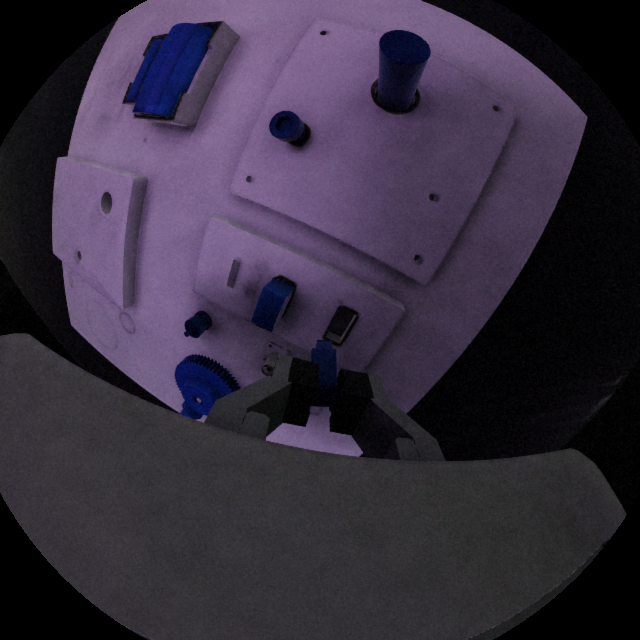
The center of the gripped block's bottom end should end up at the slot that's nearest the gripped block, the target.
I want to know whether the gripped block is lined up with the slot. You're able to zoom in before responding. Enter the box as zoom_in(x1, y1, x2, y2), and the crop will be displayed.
zoom_in(250, 270, 390, 410)
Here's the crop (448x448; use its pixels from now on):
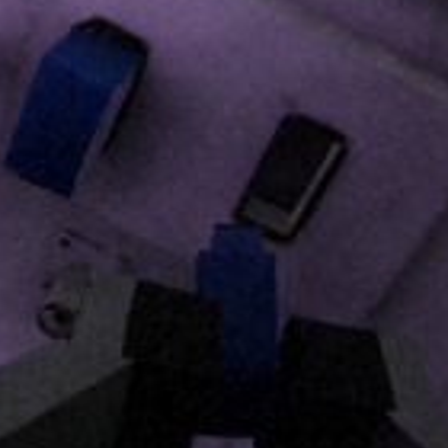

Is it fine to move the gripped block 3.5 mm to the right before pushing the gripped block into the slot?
No. Tilt the gripped block's rear end 8.4 degrees to the left and 6.5 degrees further from the camera, pivoting on its leading end. Twist it 24.1 degrees clockwise, as seen from its rear end. Then make that move, and slide it straight in.

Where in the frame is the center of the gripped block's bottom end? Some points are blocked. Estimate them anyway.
(237, 281)

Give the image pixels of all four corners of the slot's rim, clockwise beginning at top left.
(293, 120), (342, 145), (286, 239), (239, 216)

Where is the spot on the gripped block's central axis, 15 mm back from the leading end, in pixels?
(236, 346)

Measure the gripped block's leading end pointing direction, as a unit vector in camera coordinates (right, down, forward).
[0.02, -0.38, 0.92]

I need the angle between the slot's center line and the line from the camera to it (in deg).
28.9

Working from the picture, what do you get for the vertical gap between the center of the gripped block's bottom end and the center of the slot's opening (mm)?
30.2

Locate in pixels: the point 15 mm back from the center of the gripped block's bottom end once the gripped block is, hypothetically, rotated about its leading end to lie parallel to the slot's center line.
(215, 352)
